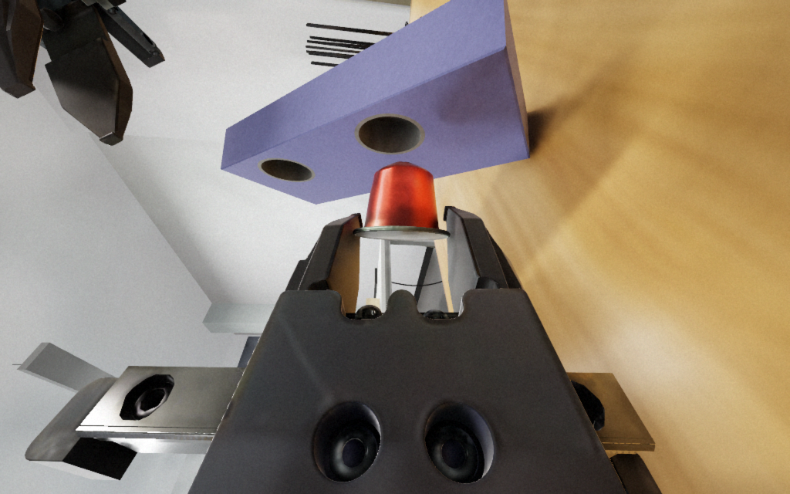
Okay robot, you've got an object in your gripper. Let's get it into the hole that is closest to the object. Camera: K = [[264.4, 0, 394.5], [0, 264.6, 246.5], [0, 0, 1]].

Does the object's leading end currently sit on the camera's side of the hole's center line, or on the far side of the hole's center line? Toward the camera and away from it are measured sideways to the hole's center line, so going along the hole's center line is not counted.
camera's side
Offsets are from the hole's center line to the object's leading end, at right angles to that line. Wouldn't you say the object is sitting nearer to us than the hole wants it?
Yes
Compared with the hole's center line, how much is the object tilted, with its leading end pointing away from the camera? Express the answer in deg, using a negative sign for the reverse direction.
-6
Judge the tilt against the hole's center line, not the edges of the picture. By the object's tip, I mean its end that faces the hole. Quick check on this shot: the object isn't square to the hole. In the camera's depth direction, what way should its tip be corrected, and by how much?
Away from the camera, 6°
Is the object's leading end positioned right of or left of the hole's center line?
right
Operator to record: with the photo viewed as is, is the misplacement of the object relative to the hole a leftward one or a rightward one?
Rightward
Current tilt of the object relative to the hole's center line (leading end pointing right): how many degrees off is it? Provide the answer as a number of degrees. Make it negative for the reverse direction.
0
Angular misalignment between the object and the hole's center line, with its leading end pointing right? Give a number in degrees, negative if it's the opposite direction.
0
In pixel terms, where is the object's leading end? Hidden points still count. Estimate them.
x=403, y=166
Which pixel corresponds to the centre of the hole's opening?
x=389, y=136
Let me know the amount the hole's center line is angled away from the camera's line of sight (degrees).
58°
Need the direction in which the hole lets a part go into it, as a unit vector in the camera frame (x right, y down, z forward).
[0.02, -0.99, 0.16]
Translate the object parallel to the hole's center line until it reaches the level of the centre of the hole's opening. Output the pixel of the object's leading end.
x=403, y=121
